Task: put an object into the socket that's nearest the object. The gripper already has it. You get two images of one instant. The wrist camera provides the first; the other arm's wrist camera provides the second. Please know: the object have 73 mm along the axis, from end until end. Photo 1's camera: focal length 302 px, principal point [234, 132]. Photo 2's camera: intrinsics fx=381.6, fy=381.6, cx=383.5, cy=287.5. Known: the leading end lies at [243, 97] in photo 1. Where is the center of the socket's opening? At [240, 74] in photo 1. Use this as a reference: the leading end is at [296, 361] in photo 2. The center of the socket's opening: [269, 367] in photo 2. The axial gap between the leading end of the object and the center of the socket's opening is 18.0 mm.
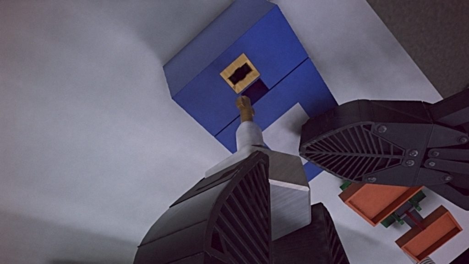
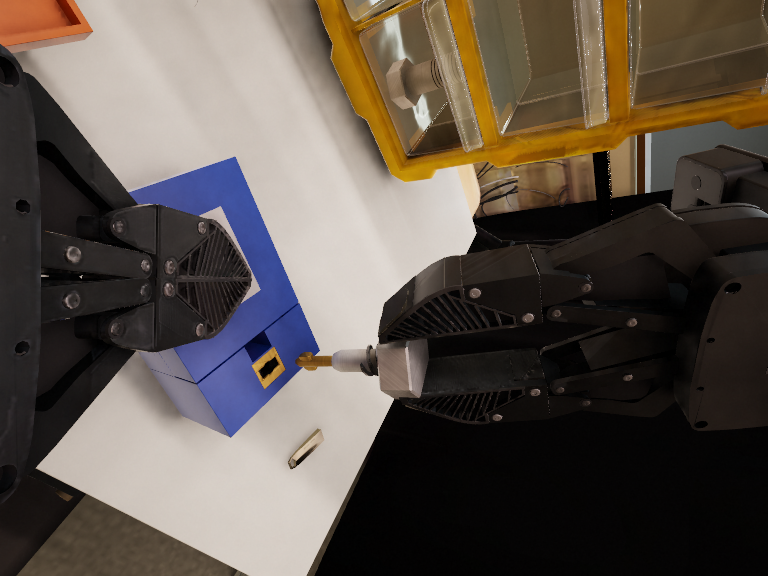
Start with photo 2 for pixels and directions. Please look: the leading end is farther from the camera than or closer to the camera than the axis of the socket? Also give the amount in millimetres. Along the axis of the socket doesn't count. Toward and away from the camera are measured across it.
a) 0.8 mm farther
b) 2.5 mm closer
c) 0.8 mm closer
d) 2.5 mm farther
d
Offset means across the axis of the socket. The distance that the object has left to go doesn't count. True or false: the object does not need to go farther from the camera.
True
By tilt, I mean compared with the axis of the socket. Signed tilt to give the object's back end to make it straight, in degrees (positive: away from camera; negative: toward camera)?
-12°
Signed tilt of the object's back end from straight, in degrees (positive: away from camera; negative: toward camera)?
+12°
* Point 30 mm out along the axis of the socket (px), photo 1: [259, 96]
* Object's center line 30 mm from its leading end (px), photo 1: [249, 135]
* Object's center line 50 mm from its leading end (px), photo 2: [377, 360]
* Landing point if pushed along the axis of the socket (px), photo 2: [275, 357]
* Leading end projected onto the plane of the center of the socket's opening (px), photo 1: [234, 84]
